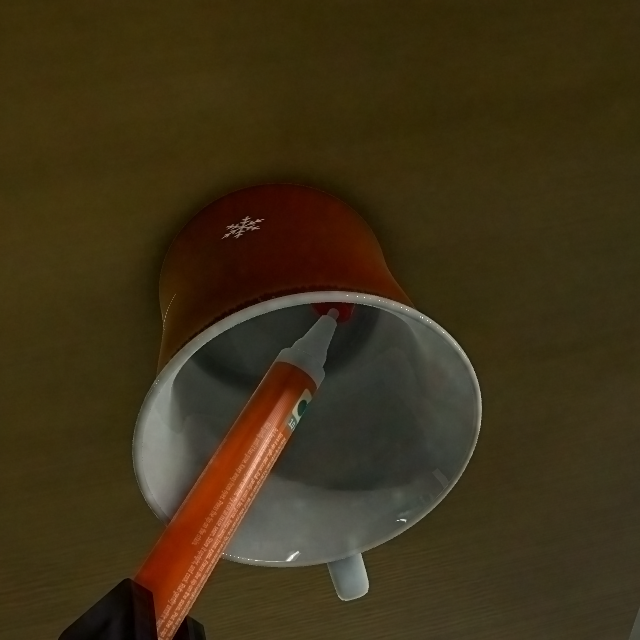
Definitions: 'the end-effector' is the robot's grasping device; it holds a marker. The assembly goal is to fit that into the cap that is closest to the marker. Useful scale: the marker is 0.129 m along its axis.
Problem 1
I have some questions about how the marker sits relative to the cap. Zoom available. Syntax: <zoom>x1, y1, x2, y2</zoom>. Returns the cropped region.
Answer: <zoom>280, 280, 400, 400</zoom>
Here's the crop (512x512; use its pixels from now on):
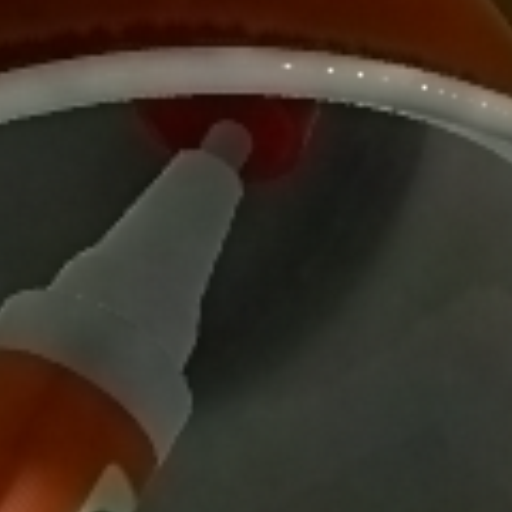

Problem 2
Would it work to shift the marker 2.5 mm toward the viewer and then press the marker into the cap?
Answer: No. That move goes the wrong way. Swing the marker's tail end 4° to the right, pivoting on its leading end. Move the marker 2.5 mm away from the viewer. Then guide it straight in.
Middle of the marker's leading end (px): (236, 130)
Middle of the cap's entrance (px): (216, 122)
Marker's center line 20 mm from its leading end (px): (124, 314)
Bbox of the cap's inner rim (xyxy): [145, 68, 287, 173]
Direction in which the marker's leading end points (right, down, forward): [0.45, -0.72, 0.53]
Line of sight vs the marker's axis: 57°
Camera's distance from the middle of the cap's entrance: 19.2 cm
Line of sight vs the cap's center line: 55°
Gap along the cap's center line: 1.6 mm
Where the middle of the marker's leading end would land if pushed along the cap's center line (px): (243, 116)
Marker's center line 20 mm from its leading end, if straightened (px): (140, 319)
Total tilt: 4°
